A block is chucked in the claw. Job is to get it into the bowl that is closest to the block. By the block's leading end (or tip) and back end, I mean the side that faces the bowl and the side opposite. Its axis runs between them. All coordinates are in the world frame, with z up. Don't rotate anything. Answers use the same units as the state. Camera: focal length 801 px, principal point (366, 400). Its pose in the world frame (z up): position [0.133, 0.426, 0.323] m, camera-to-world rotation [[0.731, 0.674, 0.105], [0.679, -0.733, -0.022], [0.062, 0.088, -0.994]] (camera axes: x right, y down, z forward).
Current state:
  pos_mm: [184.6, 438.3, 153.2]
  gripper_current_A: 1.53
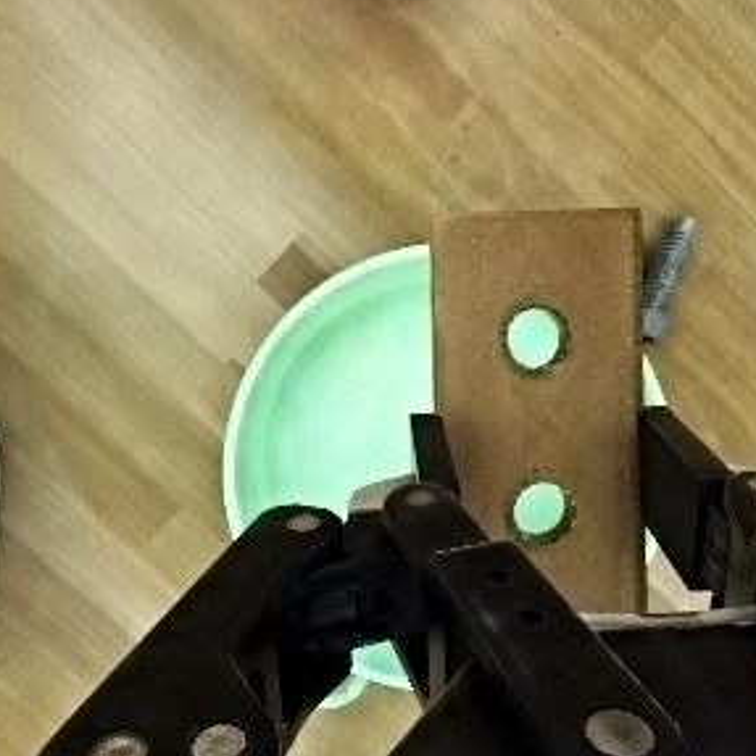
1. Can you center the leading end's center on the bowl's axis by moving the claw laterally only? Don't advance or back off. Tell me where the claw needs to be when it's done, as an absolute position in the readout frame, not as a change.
[203.2, 417.1, 153.2]
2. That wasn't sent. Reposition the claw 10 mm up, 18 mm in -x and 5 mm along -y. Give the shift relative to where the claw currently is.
[-18.0, -5.0, 10.0]
